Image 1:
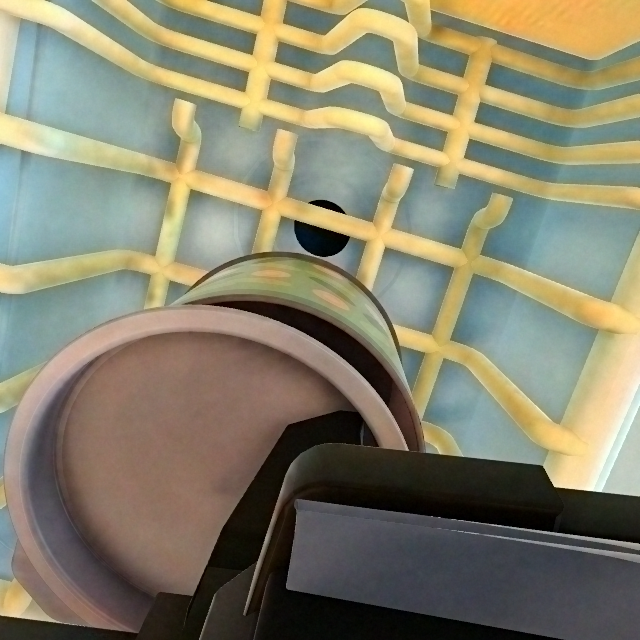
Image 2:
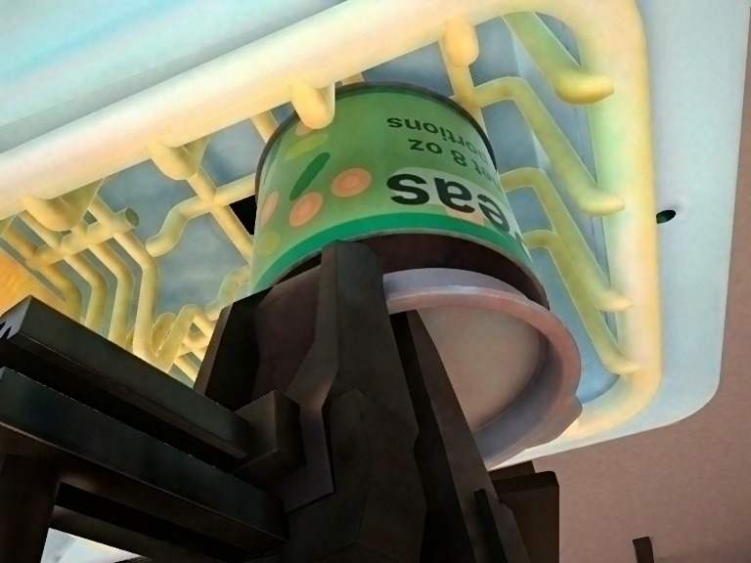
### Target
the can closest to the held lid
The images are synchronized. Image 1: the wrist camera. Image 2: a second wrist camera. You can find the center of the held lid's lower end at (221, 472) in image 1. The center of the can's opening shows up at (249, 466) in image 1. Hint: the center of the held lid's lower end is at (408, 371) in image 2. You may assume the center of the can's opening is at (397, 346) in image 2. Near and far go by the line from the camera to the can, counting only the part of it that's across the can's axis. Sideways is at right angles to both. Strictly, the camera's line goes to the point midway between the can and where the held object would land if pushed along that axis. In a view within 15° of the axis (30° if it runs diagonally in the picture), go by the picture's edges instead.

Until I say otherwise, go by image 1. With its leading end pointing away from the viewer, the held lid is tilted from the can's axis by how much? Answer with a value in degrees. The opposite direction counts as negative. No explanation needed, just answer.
-4.1
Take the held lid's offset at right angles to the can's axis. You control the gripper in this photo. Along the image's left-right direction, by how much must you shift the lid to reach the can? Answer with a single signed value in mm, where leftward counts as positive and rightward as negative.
-4.2 mm
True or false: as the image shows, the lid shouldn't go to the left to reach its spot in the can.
True
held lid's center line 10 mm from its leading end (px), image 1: (206, 506)
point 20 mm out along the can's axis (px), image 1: (227, 530)
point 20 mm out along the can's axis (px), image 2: (409, 430)
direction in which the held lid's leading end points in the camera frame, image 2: [-0.15, -0.68, 0.72]
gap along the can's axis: 3.8 mm
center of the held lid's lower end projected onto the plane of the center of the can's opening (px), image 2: (406, 357)
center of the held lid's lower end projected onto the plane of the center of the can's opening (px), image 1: (225, 462)
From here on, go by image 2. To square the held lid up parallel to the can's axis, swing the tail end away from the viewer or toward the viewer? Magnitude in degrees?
0.5° away
